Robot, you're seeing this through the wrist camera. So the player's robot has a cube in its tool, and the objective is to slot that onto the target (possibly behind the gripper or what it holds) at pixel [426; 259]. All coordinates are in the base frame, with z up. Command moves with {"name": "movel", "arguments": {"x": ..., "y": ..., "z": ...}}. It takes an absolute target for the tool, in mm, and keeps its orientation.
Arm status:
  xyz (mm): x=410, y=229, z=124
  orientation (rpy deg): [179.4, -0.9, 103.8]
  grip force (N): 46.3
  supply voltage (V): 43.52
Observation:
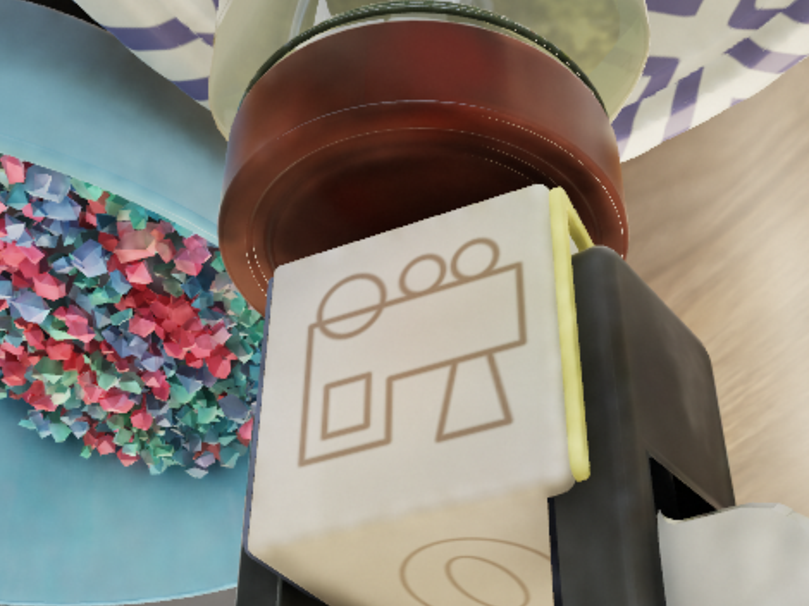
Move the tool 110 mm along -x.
{"name": "movel", "arguments": {"x": 300, "y": 229, "z": 124}}
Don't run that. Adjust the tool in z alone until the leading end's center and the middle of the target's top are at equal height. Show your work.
Now at x=410, y=229, z=124
Move by x=0, y=0, z=-9
x: 410 + 0 = 410
y: 229 + 0 = 229
z: 124 - 9 = 115
Answer: {"name": "movel", "arguments": {"x": 410, "y": 229, "z": 115}}
